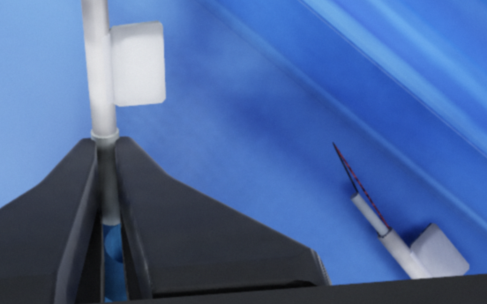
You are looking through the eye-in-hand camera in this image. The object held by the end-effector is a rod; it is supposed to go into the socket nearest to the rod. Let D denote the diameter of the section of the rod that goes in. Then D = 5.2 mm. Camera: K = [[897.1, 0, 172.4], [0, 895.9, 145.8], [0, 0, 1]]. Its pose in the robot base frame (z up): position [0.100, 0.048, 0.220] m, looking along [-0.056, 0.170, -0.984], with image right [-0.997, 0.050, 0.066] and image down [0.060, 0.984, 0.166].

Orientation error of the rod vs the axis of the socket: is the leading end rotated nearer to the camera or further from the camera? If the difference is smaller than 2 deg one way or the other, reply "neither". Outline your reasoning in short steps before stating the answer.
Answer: Leading end at [111, 218]
30 mm back along its center line: [101, 83]
If it were straight, that would be at [102, 104]
The difference has a component of 24.7 px further from the camera
At about 3.74 px/mm, that's 24.7 / 3.74 = 6.6 mm
Its back end leans asin(6.6 / 30) = 13° that way, so its leading end points nearer to the camera
Answer: nearer
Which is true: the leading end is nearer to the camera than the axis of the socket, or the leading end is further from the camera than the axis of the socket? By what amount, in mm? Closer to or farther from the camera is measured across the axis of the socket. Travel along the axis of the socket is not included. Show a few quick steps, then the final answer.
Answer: Leading end at [111, 218], socket at [132, 242]
Gap along the axis ≈ 3.6 mm
Pushed straight in, it lands at [112, 230]
Its miss has a component of 12.9 px further from the camera
Scale that way ≈ 3.89 px/mm
Offset = 12.9 / 3.89 = 3.3 mm
Answer: further, 3.3 mm
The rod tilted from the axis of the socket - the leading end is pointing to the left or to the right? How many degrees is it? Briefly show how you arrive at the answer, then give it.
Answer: Leading end at [111, 218]
30 mm back along its center line: [101, 83]
If it were straight, that would be at [102, 104]
The difference has a component of 0.4 px to the left
At about 5.71 px/mm, that's 0.4 / 5.71 = 0.1 mm
Its back end leans asin(0.1 / 30) = 0° that way
Answer: 0 deg
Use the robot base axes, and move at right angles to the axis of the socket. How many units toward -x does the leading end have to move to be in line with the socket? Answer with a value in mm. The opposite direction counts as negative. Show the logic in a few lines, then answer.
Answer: Move to the right ≈ 3.8 mm, along [-1.00, 0.00, -0.01]
Move further from the camera ≈ -3.3 mm, along [0.01, -0.57, -0.82]
x: 3.8 × -1.0 + -3.3 × 0.01 = -3.8 mm
Answer: 3.8
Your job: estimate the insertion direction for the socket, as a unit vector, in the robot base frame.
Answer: [0.00, 0.82, -0.57]
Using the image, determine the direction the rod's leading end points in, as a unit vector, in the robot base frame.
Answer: [0.00, 0.93, -0.38]
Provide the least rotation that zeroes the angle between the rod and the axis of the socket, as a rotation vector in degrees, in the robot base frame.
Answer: [-13, 0, 0]
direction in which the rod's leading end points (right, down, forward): [0.03, 0.85, 0.53]
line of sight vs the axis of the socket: 39 deg
